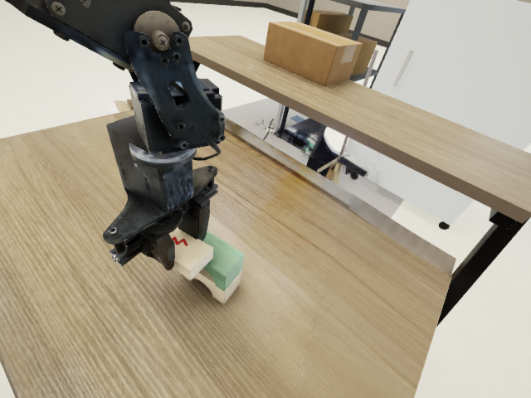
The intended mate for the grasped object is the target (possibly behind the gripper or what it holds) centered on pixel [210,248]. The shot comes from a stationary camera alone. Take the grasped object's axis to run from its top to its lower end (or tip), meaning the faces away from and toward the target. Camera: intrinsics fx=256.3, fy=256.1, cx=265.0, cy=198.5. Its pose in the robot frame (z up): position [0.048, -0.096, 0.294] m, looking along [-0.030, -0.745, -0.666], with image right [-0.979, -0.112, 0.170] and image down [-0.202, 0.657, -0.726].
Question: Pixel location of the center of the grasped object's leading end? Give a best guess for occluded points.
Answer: [177, 252]
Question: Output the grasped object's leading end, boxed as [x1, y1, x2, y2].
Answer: [142, 228, 213, 280]
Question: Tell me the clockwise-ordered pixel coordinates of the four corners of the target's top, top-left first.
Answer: [175, 242], [197, 223], [245, 253], [225, 276]
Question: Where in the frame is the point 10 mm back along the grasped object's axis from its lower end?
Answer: [176, 245]
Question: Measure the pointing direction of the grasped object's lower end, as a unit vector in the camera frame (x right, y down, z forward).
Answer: [-0.12, 0.76, 0.64]
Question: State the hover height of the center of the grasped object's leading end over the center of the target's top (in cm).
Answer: 0.25
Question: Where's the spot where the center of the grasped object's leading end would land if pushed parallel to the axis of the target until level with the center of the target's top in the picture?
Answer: [178, 253]
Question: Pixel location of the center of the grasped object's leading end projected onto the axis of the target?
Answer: [210, 246]
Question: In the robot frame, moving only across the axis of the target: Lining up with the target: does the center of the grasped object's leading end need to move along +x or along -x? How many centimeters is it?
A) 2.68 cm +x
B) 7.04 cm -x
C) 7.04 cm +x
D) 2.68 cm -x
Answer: D
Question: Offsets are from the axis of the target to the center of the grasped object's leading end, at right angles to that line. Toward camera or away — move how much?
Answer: 4.0 mm away from the camera.
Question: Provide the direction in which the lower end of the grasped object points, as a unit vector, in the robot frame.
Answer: [-0.06, 0.03, -1.00]
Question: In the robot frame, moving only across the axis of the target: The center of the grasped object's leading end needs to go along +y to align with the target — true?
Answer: No
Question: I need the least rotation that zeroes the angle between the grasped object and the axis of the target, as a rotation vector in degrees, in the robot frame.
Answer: [-2, -3, 0]
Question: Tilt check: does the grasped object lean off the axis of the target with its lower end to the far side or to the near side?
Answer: Near side
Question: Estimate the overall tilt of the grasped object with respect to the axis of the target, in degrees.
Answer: 4
